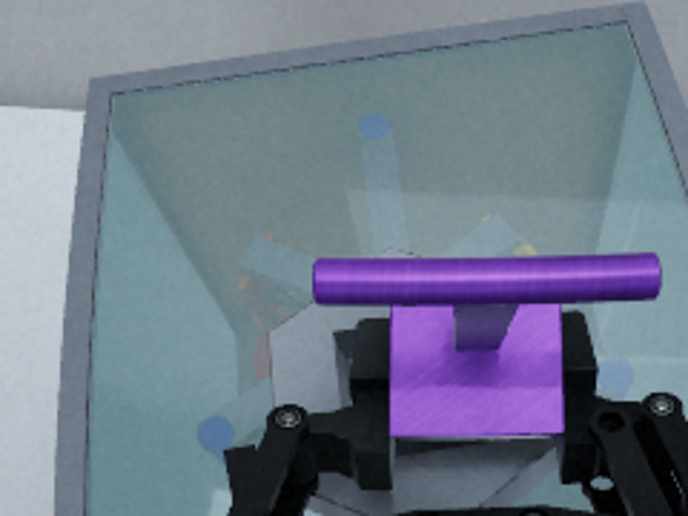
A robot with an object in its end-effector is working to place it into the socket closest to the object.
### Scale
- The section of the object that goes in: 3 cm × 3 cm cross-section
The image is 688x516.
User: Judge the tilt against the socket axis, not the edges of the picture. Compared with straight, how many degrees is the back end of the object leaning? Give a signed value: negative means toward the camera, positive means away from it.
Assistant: -14°
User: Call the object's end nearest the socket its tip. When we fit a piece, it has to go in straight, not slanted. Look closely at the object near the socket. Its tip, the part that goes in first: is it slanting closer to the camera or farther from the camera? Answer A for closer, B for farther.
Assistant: B
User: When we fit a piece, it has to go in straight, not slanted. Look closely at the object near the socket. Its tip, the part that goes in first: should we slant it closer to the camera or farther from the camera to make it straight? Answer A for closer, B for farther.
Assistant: A
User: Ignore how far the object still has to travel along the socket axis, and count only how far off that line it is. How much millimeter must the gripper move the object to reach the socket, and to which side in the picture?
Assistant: 13.5 mm to the left
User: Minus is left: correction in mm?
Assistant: -13.5 mm
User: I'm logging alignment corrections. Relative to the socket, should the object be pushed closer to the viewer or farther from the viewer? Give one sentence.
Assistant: It should be pushed farther from the viewer.
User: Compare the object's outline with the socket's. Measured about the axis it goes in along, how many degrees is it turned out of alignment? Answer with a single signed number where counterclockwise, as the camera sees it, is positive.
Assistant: -9 degrees
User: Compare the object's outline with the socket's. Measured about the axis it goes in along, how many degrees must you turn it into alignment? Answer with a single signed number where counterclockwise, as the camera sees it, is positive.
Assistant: +9 degrees
